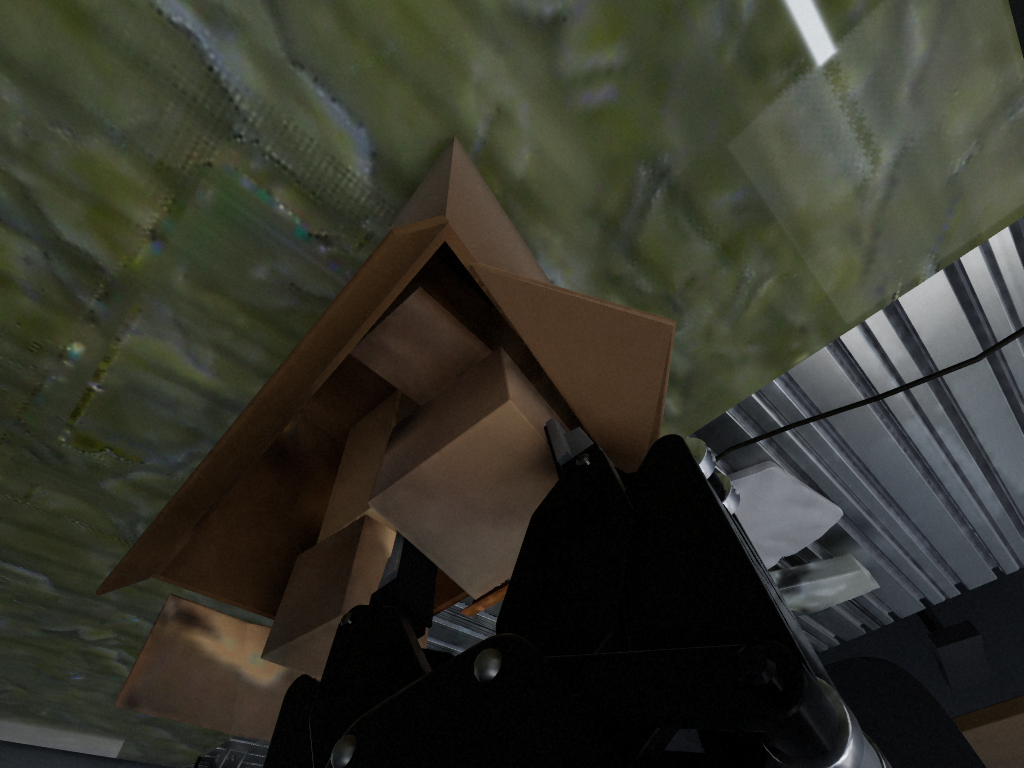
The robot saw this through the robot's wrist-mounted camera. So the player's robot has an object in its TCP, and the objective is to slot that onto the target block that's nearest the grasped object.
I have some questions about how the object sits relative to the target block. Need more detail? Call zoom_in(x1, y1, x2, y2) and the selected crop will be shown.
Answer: zoom_in(310, 200, 690, 580)
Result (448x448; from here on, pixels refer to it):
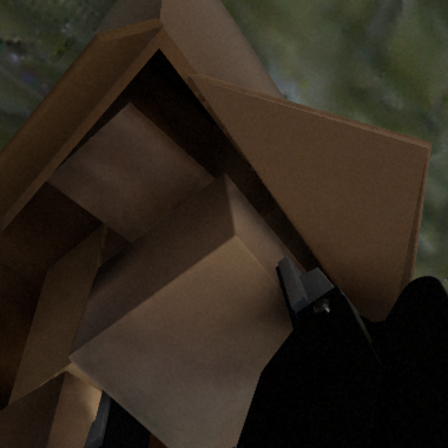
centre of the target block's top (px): x=131, y=179
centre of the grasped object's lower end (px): x=208, y=275
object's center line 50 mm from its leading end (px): x=212, y=354
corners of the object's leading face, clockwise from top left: x=96, y=268, x=224, y=171, x=315, y=281, x=194, y=365
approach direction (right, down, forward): [-0.08, -0.59, 0.80]
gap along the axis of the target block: 64.2 mm
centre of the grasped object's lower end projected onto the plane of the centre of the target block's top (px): x=203, y=183
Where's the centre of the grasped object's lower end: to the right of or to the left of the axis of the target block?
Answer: right
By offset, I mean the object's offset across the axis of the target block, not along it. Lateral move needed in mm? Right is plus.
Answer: -33.8 mm
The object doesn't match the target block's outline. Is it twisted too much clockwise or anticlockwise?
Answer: clockwise
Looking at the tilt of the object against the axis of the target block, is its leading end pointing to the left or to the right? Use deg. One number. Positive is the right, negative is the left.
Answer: 1.5
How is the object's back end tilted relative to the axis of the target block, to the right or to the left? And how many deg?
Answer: left, 1.5 degrees
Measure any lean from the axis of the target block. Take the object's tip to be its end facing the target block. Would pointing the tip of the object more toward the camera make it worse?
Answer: No
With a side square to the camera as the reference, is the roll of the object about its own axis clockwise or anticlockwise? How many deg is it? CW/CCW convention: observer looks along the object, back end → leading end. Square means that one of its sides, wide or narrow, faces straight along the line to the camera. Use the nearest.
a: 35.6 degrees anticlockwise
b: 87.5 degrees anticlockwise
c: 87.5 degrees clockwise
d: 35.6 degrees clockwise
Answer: a
